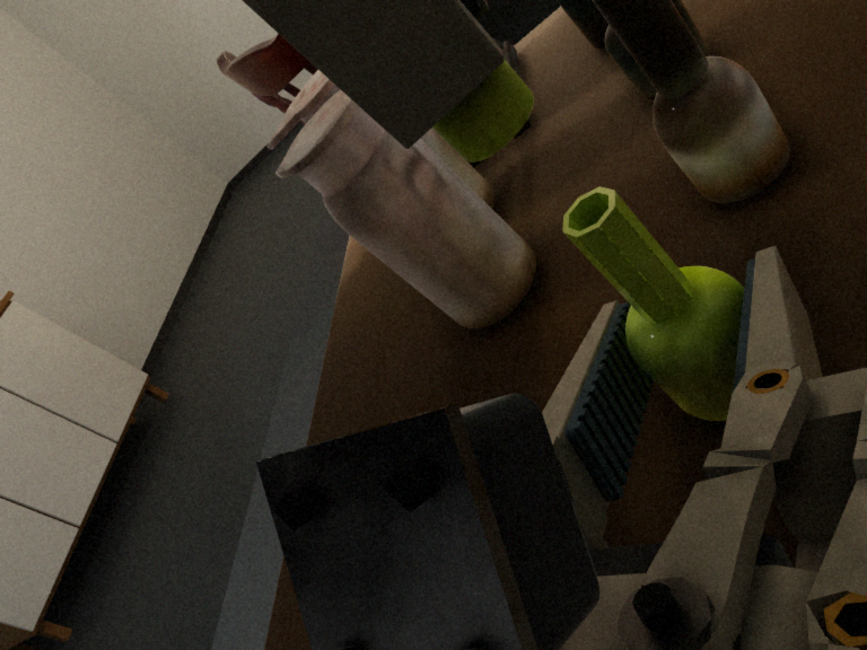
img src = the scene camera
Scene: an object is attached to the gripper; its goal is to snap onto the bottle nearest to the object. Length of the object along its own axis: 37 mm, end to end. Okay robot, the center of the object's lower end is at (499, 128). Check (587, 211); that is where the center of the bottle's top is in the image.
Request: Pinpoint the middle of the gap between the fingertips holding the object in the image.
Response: (437, 58)
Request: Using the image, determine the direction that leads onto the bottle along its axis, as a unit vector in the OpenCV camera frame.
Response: [0.68, 0.53, 0.51]
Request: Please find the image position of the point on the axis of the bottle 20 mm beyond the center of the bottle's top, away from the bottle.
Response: (528, 145)
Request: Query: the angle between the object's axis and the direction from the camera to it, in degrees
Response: 68 deg
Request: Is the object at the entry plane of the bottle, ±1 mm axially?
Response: no
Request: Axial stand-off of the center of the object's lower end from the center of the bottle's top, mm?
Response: 26.5 mm
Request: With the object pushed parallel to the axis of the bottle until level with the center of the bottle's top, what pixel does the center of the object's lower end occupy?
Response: (581, 218)
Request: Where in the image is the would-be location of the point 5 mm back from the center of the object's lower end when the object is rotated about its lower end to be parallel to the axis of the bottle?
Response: (482, 109)
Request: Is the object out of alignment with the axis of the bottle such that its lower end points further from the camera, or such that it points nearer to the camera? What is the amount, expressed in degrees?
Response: nearer, 1 deg
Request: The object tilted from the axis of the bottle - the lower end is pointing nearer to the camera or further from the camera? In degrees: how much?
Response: nearer, 1 deg
